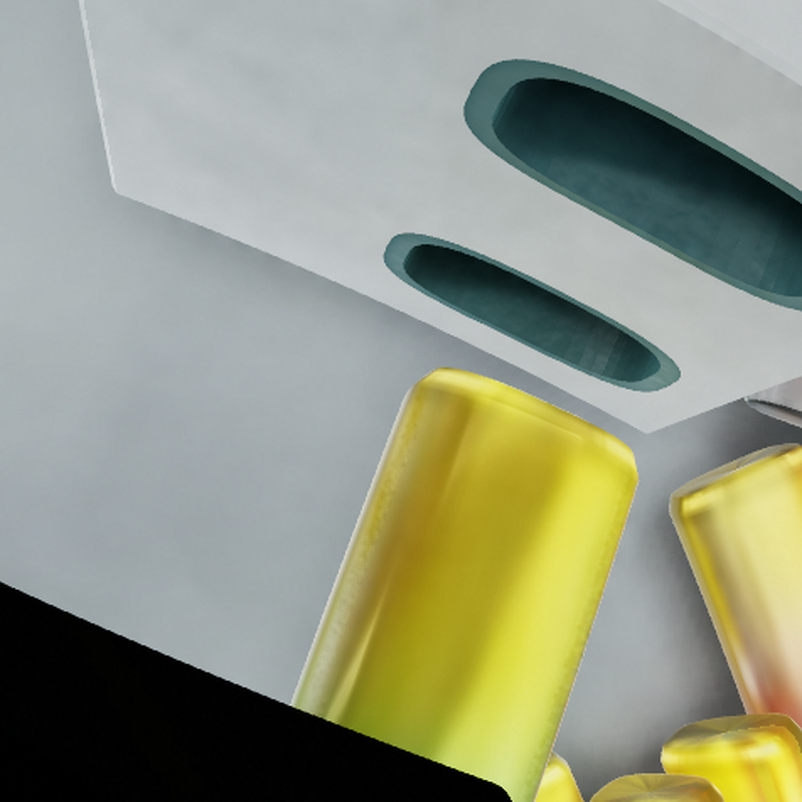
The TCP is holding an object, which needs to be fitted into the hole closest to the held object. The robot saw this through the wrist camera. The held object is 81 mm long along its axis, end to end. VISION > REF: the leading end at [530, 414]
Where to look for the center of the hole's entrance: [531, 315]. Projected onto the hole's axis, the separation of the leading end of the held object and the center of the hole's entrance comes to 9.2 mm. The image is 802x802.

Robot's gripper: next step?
Tilt the object's rear end 4° left and 7° away from the camera, pivoting on its leading end. Move the object 3.4 mm left and 1.7 mm away from the camera. Then push it straight in.
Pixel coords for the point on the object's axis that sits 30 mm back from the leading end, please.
[416, 744]
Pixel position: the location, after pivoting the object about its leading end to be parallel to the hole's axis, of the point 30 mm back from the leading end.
[391, 736]
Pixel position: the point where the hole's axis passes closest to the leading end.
[492, 403]
